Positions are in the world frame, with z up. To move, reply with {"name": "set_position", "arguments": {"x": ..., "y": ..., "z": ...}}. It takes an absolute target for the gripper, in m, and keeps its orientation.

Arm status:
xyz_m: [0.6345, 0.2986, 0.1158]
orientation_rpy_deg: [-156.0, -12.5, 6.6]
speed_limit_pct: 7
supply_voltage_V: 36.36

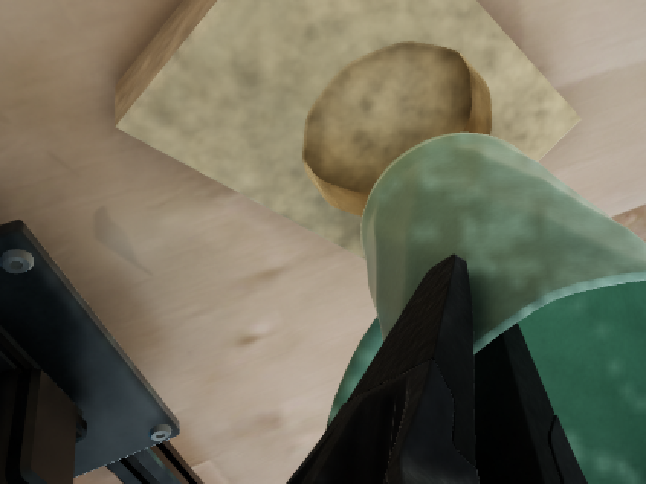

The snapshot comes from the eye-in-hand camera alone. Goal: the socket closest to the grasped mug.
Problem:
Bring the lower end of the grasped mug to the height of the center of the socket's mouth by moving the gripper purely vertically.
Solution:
{"name": "set_position", "arguments": {"x": 0.6345, "y": 0.2986, "z": 0.0960}}
